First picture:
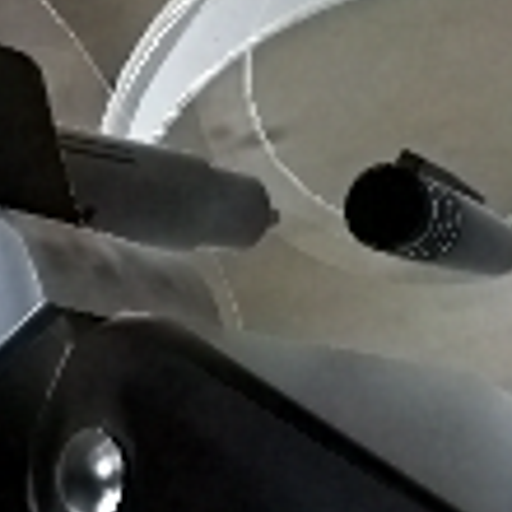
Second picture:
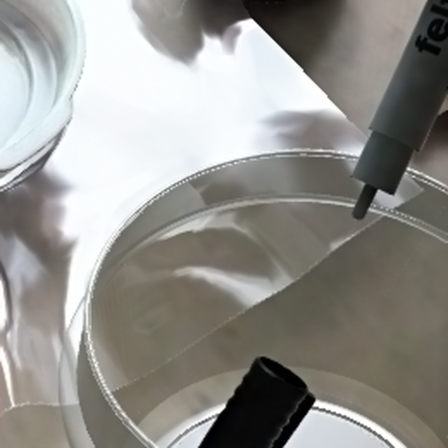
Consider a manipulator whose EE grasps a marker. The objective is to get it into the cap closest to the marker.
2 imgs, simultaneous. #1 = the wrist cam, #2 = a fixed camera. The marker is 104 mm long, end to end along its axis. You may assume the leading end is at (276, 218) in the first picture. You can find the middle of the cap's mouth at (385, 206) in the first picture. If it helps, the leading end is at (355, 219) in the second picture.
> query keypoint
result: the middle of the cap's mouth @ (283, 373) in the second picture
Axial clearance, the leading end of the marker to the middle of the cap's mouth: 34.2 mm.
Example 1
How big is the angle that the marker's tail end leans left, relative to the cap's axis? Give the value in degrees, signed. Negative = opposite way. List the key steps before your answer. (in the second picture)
Leading end at (355, 219)
30 mm back along its center line: (423, 77)
If it were straight, that would be at (442, 87)
The difference has a component of 21.9 px left
At about 5.29 px/mm, that's 21.9 / 5.29 = 4.1 mm
Its tail end leans asin(4.1 / 30) = 8° that way, so its leading end points right
Answer: 8
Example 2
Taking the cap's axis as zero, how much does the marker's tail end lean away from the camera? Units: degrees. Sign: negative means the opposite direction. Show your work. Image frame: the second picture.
If it were straight, the marker would be seen about 83° from end-on
It's seen about 89° from end-on
Its tail end leans 89 - 83 = 6° away from the camera, so its leading end points towards the camera
Answer: 6
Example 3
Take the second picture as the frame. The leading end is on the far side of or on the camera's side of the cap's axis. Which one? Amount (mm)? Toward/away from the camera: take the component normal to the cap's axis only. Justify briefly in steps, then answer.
The second picture: leading end at (355, 219), cap at (283, 373)
The first picture: leading end at (276, 218), cap at (385, 206)
Let g be the gap along the axis, d the offset away from the second picture's camera, and s the offset to the right in the second picture
s ≈ -4.7 mm
In the second picture it looks 32.4 mm out along the axis: 0.98 g + 0.21 d = 32.4
In the first picture it looks 10.8 mm out along the axis: 0.4 g + 0.88 d - 0.26 s = 10.8
Solving: g = 34.0 mm, d = -4.6 mm
Answer: camera's side, 4.6 mm
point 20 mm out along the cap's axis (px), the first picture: (323, 182)
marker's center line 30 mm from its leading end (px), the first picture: (94, 187)
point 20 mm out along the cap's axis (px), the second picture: (338, 290)
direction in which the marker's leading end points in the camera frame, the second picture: [-0.41, 0.90, 0.11]
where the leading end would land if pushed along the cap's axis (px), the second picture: (260, 364)
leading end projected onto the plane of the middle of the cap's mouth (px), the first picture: (390, 254)
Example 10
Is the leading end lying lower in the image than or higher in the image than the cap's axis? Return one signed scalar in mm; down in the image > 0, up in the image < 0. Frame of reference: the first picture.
6.0
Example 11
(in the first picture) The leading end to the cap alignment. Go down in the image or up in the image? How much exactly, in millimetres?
up, 6.0 mm
